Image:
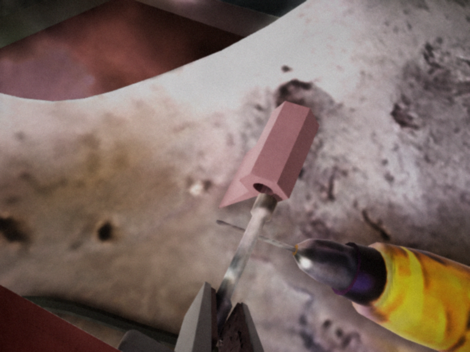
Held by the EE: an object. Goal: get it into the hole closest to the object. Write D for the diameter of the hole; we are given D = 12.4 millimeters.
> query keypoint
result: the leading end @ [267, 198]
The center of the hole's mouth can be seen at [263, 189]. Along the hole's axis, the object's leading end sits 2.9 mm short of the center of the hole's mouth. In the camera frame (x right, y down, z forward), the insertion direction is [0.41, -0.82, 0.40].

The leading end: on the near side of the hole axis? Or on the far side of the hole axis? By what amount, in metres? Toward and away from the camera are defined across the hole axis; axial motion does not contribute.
Far side, 0.0031 m
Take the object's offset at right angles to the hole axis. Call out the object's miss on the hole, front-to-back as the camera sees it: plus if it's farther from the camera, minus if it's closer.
+3.1 mm
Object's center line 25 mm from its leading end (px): [250, 237]
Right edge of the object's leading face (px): [277, 203]
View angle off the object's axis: 66.9°
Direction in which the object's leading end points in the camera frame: [0.42, -0.81, 0.41]
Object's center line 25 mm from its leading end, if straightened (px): [250, 237]
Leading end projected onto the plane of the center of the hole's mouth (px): [269, 194]
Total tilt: 0.8°
